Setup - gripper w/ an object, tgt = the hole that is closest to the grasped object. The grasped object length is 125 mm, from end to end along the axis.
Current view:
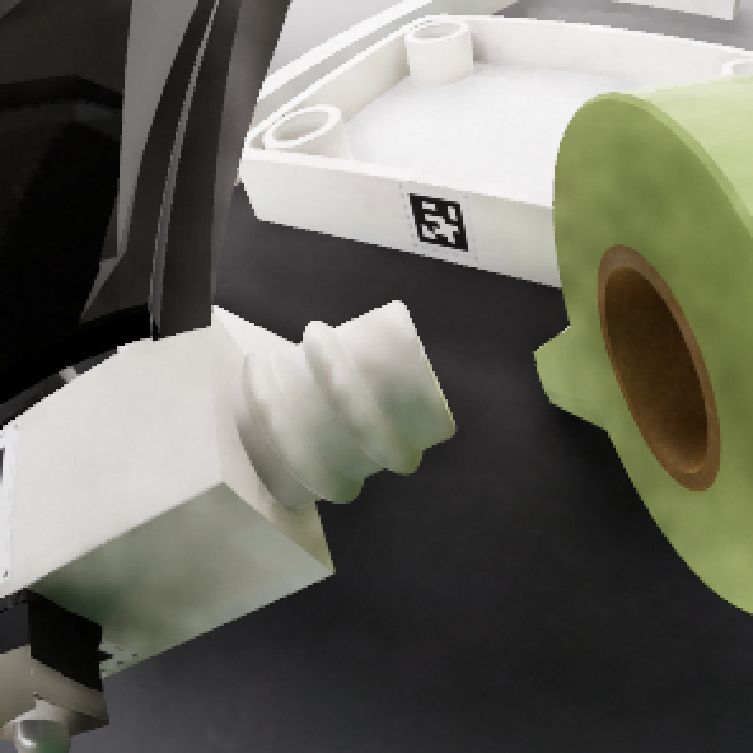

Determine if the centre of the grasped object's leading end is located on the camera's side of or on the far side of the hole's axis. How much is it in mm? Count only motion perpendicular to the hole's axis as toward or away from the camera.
Far side, 9 mm
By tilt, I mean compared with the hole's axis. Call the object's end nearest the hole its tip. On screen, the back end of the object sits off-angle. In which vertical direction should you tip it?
Up
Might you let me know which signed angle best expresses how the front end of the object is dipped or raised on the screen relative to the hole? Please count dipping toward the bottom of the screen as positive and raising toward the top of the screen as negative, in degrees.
-4°
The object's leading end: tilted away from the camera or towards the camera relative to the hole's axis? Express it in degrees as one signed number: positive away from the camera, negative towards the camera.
-1
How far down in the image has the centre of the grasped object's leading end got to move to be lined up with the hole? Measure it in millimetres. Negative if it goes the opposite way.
+11
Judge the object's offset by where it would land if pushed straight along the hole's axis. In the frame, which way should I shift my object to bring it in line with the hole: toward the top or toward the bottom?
bottom
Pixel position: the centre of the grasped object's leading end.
(429, 366)
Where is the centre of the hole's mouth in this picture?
(650, 371)
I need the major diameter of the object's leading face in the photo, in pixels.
147 px
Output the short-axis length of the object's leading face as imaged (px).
4 px
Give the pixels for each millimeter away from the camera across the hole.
2.6
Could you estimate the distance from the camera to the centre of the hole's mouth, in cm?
8.1 cm
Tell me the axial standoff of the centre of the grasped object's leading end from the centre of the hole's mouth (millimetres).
27 mm
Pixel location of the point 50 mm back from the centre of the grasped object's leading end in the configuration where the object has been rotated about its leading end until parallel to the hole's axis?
(126, 486)
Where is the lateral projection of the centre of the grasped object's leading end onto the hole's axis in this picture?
(457, 443)
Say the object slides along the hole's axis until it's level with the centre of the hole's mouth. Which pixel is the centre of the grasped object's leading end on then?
(606, 305)
